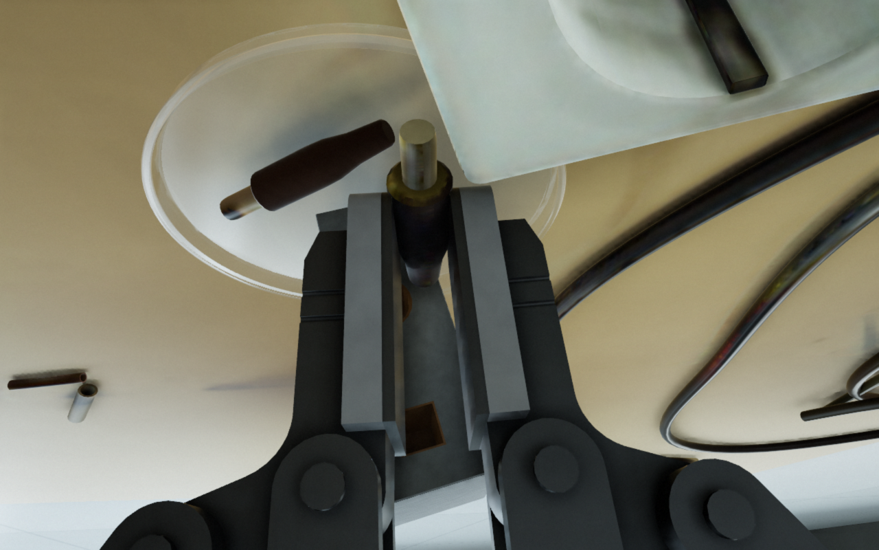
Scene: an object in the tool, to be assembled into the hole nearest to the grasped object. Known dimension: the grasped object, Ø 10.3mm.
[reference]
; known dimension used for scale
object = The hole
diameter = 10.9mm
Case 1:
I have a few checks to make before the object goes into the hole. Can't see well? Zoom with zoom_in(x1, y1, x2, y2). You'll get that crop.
zoom_in(230, 90, 520, 380)
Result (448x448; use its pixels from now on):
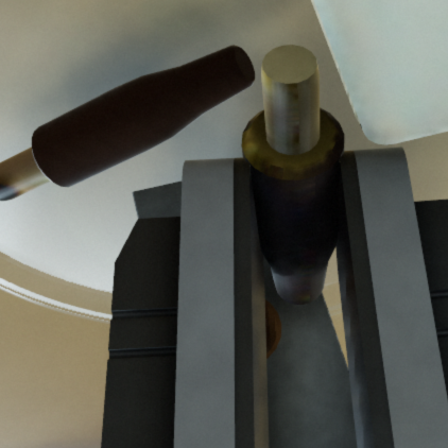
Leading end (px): [299, 285]
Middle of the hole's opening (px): [237, 329]
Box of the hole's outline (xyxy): [197, 294, 277, 366]
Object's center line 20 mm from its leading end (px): [295, 188]
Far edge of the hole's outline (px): [235, 294]
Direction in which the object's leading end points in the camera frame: [0.00, 0.53, 0.85]
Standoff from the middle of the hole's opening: 0.0087 m
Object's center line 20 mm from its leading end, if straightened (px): [299, 193]
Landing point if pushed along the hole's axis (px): [300, 317]
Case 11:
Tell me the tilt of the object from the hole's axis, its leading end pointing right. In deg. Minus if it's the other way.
1
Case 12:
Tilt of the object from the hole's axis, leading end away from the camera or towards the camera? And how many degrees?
2° towards
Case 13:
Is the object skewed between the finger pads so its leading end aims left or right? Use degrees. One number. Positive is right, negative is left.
-1
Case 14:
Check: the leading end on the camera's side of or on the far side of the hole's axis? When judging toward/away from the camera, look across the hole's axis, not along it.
Far side
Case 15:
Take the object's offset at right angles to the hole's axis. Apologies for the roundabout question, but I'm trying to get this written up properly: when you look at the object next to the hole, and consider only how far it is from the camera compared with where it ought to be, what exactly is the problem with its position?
It's too far from the camera
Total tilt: 2°
